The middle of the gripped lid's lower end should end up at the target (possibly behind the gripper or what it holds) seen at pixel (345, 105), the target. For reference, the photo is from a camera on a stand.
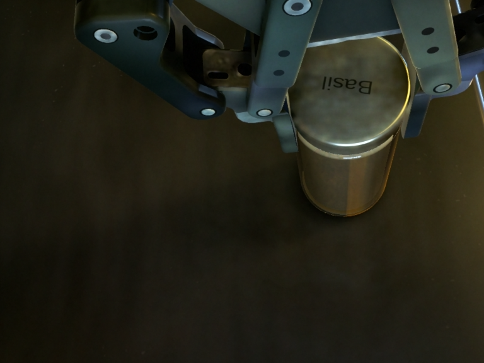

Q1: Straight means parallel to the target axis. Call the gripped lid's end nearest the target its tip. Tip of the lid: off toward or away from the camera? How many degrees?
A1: Away, 10°
